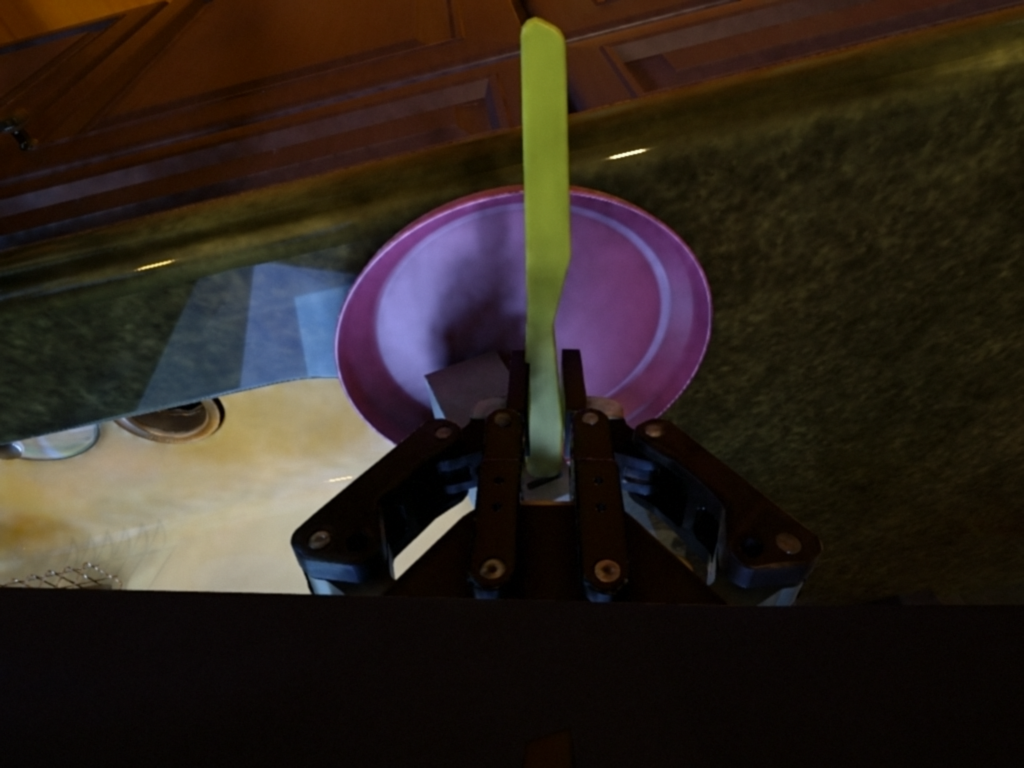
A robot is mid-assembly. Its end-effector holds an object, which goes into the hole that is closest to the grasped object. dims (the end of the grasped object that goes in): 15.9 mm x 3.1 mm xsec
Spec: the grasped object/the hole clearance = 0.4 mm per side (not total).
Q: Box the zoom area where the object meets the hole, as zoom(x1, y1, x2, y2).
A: zoom(470, 380, 590, 500)
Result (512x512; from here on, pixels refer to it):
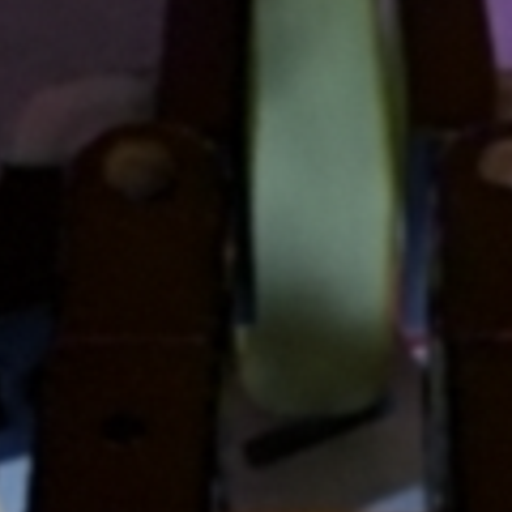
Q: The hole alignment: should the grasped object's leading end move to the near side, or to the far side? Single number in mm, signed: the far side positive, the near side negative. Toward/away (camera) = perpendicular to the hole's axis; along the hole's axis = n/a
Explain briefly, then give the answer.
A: Leading end at (316, 408), hole at (319, 427)
Gap along the axis ≈ 0.8 mm
Pushed straight in, it lands at (316, 412)
Its miss has a component of 14.4 px to the far side
Scale that way ≈ 8.34 px/mm
Offset = 14.4 / 8.34 = 1.7 mm
So: -1.7
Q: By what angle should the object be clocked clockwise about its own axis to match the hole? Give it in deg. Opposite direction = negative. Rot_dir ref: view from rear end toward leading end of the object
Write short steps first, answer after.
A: Across its leading end, its midline runs from (260, 409) to (372, 407)
Matched to the hole, that would run from (265, 427) to (366, 389)
So it's rolled about 24° clockwise
So: -24
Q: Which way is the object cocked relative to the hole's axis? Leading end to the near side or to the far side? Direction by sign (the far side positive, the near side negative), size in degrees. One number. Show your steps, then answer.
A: Leading end at (316, 408)
30 mm back along its center line: (313, 195)
If it were straight, that would be at (308, 223)
The difference has a component of 29.5 px to the far side
At about 8.46 px/mm, that's 29.5 / 8.46 = 3.5 mm
Its rear end leans asin(3.5 / 30) = 7° that way, so its leading end points to the near side
So: -7
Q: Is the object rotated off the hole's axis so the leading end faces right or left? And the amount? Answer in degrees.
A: left, 1°
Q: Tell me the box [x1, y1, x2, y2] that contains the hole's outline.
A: [236, 382, 401, 472]
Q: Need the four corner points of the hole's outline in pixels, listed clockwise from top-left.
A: (236, 443), (384, 382), (401, 410), (253, 472)
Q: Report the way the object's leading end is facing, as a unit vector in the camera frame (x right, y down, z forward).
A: [0.05, 0.76, 0.64]
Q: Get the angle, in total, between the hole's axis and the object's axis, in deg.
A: 7°
